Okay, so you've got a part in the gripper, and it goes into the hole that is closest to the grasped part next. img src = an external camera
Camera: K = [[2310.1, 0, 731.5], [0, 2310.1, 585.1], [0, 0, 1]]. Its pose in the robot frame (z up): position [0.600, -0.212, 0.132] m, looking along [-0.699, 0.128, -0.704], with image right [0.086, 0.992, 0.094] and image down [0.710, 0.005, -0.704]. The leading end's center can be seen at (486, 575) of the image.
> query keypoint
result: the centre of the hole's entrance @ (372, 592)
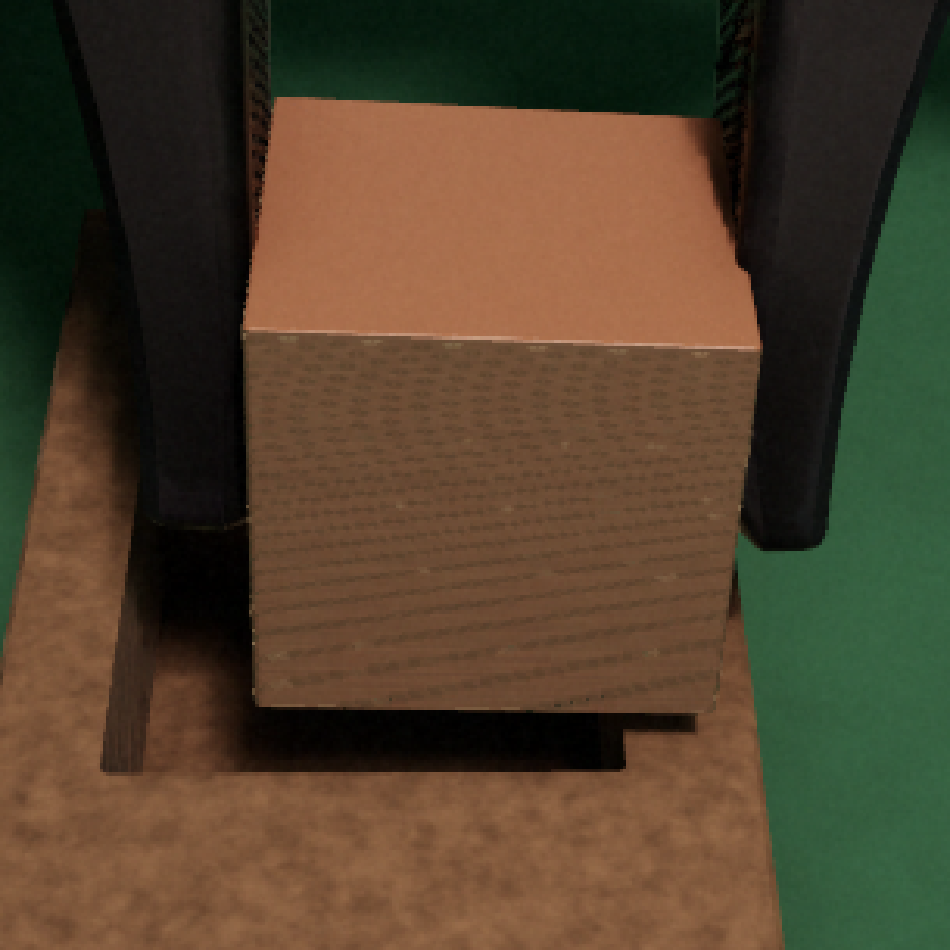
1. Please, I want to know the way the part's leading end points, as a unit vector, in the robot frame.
[0.11, -0.02, -0.99]

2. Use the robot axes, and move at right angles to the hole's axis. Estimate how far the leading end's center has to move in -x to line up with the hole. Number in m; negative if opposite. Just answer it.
+0.0014

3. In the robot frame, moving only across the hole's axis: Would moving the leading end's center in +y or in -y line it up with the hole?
-y

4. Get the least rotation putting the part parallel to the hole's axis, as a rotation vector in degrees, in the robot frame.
[1, 7, 0]

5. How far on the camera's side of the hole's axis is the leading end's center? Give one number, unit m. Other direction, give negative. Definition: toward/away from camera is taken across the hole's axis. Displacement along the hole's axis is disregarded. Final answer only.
+0.0014

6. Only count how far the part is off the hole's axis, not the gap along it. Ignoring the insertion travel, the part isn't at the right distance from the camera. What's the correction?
Move it farther from the camera.

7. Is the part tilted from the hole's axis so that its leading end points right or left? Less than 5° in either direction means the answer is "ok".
ok

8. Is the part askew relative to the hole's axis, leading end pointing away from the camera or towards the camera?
towards

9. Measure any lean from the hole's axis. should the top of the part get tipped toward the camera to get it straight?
yes

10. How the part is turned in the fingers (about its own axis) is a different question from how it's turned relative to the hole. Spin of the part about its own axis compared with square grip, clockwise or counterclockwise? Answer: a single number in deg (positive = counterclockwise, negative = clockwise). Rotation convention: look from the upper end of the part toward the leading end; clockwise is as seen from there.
+1
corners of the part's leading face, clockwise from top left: (281, 449), (683, 461), (715, 717), (253, 709)
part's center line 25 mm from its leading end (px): (500, 274)
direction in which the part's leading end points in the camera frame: [-0.10, 0.78, 0.62]
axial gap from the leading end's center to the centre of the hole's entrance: 0.0032 m
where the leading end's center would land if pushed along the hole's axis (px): (485, 606)
